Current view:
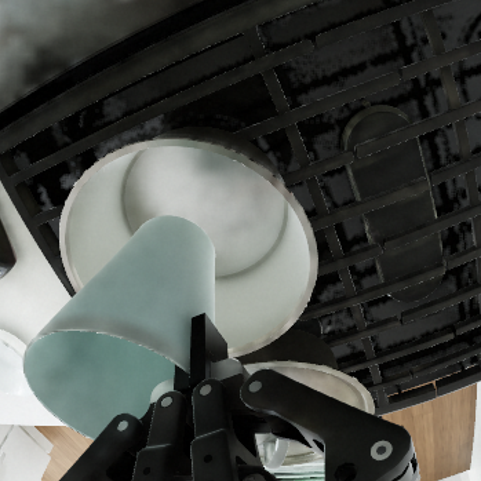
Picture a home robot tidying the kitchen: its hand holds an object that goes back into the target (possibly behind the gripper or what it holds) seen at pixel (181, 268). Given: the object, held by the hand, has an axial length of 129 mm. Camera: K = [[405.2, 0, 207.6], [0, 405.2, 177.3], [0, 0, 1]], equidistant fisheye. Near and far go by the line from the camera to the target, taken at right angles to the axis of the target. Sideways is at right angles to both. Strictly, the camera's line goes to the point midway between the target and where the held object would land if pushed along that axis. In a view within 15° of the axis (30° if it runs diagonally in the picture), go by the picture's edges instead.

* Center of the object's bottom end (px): (174, 250)
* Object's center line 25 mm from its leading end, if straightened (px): (165, 270)
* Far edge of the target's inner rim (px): (149, 347)

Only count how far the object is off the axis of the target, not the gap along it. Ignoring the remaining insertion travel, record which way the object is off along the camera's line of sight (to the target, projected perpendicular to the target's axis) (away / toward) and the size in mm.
Toward, 14.4 mm

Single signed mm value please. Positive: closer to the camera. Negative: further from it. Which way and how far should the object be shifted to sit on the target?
-14.4

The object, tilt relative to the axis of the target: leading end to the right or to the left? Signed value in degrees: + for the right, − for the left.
-1
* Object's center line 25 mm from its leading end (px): (165, 270)
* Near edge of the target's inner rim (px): (227, 156)
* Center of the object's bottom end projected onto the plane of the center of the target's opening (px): (175, 247)
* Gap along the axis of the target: 3.3 mm
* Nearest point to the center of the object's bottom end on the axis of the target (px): (180, 271)
